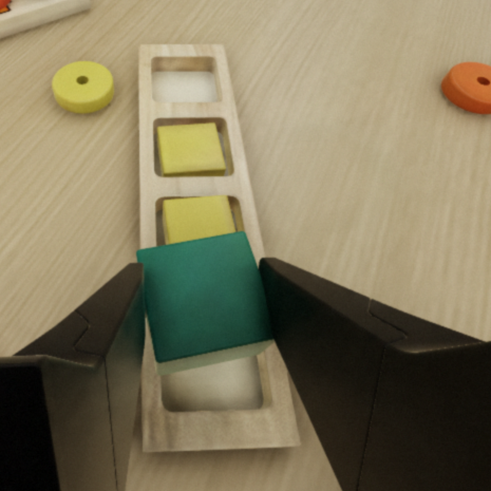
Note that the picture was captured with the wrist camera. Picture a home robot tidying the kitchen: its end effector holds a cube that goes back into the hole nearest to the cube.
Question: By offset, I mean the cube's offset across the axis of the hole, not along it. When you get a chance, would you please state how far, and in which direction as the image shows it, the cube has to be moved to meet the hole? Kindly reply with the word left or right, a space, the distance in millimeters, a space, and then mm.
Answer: right 8.0 mm

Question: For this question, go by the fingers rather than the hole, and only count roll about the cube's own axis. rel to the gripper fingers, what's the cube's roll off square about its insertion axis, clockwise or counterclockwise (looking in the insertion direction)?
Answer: counterclockwise

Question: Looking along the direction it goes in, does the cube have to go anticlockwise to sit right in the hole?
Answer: No

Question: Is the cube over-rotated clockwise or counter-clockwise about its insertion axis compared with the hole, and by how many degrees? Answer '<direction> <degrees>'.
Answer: counter-clockwise 9

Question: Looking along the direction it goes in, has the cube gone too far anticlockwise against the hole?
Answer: Yes

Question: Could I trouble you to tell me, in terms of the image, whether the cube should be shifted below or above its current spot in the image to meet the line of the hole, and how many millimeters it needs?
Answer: Below, 7.1 mm

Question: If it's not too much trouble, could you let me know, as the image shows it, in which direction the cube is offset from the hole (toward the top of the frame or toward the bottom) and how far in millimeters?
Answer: Toward the top of the frame, 7.1 mm

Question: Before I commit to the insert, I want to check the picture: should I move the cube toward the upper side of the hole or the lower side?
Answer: Move it toward the lower side in the picture.
